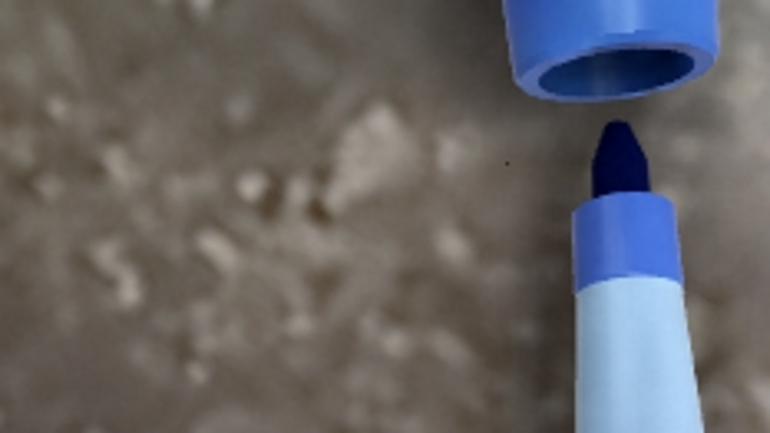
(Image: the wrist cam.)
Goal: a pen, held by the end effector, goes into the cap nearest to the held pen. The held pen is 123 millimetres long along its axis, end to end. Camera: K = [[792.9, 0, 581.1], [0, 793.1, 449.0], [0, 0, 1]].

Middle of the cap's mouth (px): [616, 75]
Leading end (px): [616, 123]
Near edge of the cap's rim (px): [614, 50]
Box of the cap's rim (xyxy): [538, 48, 694, 97]
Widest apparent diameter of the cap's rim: 157 px
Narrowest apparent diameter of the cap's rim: 44 px
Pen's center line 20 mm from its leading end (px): [635, 385]
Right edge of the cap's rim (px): [695, 65]
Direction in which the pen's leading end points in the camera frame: [-0.07, -0.99, 0.11]
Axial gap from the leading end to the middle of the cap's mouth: 2.9 mm
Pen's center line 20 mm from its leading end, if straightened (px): [639, 388]
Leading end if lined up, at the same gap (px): [619, 117]
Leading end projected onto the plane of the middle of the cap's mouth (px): [612, 82]
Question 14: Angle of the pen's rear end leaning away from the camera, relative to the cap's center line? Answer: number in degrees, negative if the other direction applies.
-16.4
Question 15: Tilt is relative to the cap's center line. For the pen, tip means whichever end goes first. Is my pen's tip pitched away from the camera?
Yes.
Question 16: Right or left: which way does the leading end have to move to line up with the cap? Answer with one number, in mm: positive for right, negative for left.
0.3
